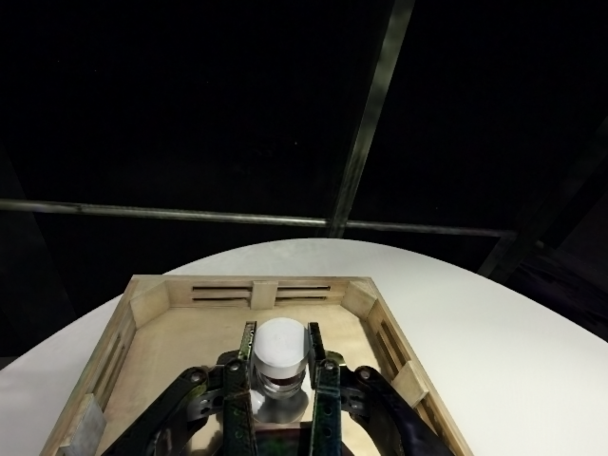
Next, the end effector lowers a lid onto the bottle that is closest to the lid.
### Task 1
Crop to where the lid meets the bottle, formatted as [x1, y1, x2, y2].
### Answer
[220, 300, 340, 420]
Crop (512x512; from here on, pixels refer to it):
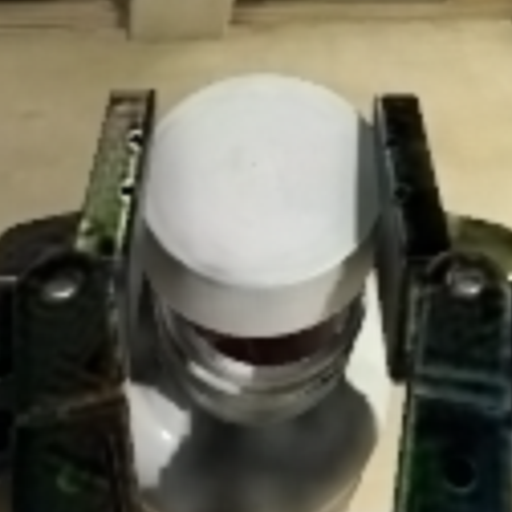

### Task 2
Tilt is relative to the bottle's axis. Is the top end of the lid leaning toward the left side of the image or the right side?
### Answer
Left side

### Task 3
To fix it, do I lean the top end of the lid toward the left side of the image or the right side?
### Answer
Right side

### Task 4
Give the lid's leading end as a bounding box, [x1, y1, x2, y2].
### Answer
[136, 119, 382, 338]

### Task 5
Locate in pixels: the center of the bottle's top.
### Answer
(265, 266)

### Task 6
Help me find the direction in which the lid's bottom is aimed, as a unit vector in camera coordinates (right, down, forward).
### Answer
[-0.08, 0.89, 0.44]

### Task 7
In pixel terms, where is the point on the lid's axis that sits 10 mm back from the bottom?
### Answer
(263, 175)

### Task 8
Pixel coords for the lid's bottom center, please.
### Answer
(260, 217)

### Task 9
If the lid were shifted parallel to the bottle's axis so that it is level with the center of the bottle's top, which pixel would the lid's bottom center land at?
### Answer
(248, 263)

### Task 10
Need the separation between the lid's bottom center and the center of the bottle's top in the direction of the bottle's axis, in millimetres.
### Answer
13 mm

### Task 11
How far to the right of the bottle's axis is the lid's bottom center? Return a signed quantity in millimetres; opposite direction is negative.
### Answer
-3

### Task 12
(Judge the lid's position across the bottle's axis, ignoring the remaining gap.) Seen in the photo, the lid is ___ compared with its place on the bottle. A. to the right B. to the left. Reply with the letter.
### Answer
B

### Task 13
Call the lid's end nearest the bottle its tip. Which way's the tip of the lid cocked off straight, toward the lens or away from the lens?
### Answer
Toward

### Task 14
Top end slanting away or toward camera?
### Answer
away
